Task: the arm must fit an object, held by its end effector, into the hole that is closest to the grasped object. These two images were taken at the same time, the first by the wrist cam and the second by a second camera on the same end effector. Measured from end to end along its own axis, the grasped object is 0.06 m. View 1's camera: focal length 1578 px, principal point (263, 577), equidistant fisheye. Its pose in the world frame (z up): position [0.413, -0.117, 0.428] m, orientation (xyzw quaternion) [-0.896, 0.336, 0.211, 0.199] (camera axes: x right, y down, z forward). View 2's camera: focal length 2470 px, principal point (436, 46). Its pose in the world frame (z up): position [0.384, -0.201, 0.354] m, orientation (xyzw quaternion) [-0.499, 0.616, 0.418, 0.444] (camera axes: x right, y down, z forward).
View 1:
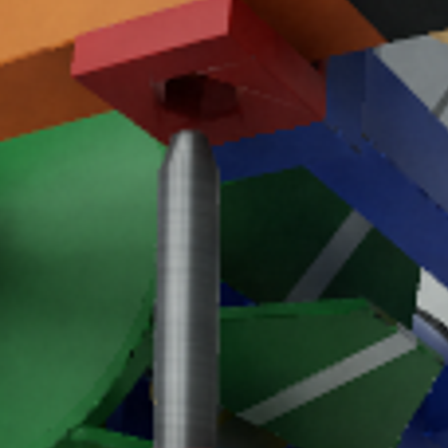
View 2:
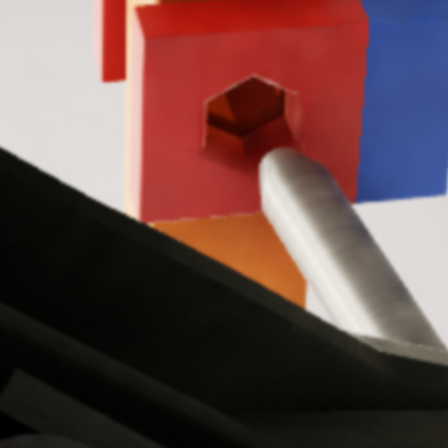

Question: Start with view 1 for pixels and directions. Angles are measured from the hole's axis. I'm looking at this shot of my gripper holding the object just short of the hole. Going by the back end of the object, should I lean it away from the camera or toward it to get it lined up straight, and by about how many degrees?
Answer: Toward the camera, 10°
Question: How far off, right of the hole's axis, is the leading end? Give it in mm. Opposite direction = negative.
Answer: -0.4
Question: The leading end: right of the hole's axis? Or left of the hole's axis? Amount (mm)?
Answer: Left, 0.4 mm
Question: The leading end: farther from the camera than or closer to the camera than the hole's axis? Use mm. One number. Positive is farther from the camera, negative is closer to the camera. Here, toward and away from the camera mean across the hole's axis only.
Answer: 2.2
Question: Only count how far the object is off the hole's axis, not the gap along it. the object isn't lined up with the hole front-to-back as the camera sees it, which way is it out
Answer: back, away from the camera
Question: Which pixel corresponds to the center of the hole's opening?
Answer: (197, 98)
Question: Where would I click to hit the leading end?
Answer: (189, 134)
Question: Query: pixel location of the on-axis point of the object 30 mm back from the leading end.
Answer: (185, 438)
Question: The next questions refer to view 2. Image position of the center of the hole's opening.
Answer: (252, 125)
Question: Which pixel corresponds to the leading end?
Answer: (277, 162)
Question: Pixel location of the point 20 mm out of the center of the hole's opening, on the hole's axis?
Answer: (306, 281)
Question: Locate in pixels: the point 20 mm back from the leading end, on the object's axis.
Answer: (380, 321)
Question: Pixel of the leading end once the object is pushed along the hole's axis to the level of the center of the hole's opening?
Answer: (270, 141)
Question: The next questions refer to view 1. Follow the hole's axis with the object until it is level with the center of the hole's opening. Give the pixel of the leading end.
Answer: (192, 108)
